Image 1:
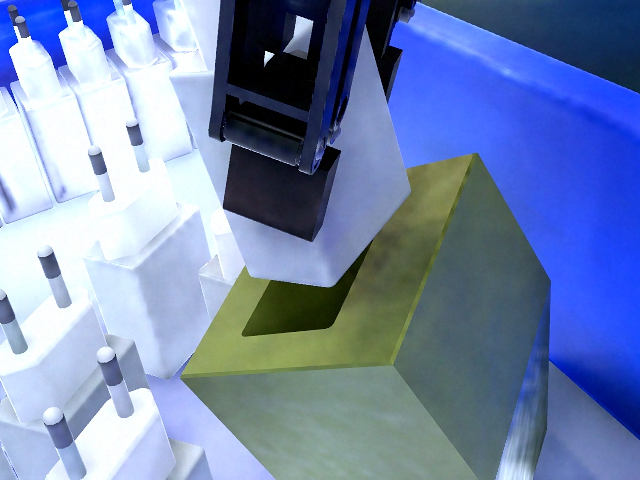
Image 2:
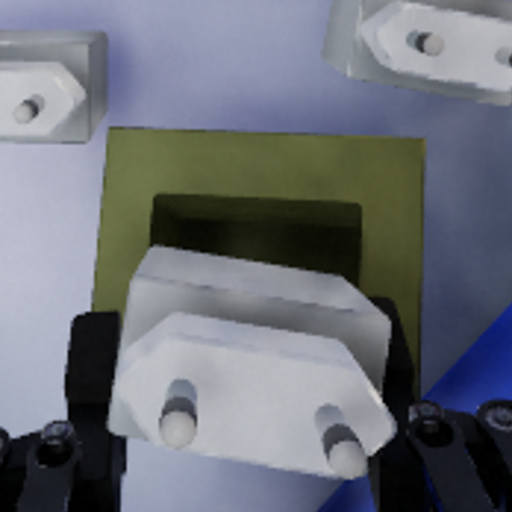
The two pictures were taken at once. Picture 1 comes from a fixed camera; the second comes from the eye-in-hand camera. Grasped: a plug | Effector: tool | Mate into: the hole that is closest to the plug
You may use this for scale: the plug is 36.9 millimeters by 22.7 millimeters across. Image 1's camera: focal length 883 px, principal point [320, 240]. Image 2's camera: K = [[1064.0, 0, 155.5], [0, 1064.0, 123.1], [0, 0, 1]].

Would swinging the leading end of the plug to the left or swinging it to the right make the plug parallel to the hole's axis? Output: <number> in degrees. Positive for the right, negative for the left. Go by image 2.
8
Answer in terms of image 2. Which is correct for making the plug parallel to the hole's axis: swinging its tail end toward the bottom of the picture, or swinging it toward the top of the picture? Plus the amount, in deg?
Up, 12°
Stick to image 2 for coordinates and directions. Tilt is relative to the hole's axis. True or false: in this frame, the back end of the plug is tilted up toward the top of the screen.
False
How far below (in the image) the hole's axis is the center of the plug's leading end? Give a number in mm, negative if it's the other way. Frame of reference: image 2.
11
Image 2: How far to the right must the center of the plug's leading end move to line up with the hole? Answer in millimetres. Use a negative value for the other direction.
2
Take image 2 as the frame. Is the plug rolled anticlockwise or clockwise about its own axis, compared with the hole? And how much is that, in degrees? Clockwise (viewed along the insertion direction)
Clockwise, 6°
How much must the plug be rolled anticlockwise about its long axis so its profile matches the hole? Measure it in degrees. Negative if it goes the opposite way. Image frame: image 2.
6
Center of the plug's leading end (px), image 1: [333, 234]
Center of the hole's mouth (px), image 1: [317, 266]
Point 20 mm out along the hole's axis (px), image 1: [271, 205]
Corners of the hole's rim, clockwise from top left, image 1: [306, 215], [393, 197], [331, 328], [239, 337]
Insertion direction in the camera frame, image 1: [0.52, 0.70, 0.49]
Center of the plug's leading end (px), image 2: [238, 321]
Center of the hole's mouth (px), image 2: [251, 266]
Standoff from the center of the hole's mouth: 9 mm
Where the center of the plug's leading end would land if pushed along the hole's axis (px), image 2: [243, 324]
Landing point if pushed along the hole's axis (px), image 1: [354, 263]
